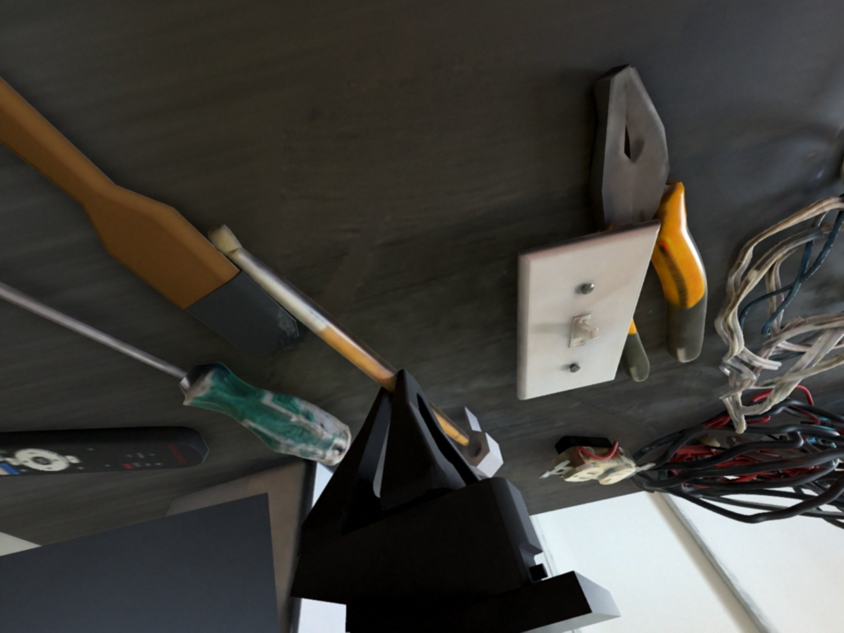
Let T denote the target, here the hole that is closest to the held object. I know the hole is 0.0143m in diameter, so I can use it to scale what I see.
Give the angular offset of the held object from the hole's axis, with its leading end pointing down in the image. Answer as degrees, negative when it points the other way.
-1
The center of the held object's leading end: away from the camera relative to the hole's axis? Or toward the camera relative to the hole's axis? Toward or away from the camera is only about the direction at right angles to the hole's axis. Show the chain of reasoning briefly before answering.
Leading end at (466, 441), hole at (472, 447)
Gap along the axis ≈ 1.9 mm
Pushed straight in, it lands at (467, 442)
Its miss has a component of 6.9 px away from the camera
Scale that way ≈ 1.18 px/mm
Offset = 6.9 / 1.18 = 5.8 mm
So: away
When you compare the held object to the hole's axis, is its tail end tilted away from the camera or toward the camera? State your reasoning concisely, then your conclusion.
Leading end at (466, 441)
50 mm back along its center line: (435, 415)
If it were straight, that would be at (430, 410)
The difference has a component of 7.0 px toward the camera
At about 1.14 px/mm, that's 7.0 / 1.14 = 6.1 mm
Its tail end leans asin(6.1 / 50) = 7° that way, so its leading end points away from the camera
So: toward
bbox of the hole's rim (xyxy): [463, 437, 481, 457]
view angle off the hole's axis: 34 degrees
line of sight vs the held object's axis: 29 degrees
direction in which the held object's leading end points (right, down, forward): [0.50, 0.60, 0.62]
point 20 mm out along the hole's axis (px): (459, 435)
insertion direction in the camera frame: [0.56, 0.64, 0.53]
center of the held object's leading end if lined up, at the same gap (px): (471, 446)
